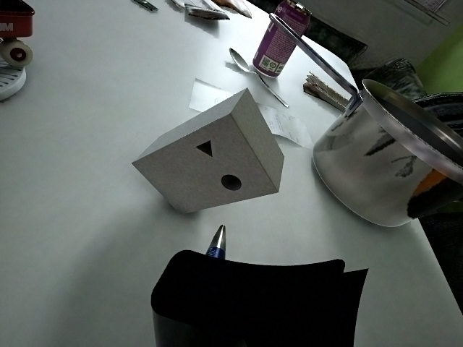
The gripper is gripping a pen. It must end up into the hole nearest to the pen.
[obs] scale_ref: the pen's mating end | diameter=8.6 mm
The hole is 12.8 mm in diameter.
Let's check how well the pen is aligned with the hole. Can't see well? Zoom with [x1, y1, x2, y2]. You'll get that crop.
[160, 110, 310, 260]
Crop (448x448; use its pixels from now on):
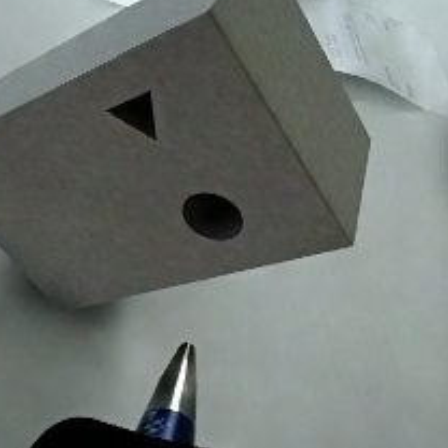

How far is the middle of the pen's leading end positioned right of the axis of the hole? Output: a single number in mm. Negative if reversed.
4.4

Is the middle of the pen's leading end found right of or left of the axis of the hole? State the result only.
right

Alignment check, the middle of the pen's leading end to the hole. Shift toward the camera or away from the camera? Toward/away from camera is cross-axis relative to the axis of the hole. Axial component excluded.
away

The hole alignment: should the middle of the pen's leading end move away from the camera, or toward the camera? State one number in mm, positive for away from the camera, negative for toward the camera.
6.4

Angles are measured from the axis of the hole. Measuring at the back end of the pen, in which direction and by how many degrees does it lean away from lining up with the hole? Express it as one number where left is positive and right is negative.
-5°
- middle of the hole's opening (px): [212, 217]
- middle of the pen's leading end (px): [187, 348]
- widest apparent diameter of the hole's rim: 64 px
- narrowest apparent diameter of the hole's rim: 44 px
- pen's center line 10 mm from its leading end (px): [174, 401]
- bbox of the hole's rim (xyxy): [182, 192, 243, 240]
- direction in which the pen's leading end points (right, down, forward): [0.15, -0.54, 0.82]
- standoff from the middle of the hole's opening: 34.3 mm
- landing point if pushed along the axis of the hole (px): [241, 204]
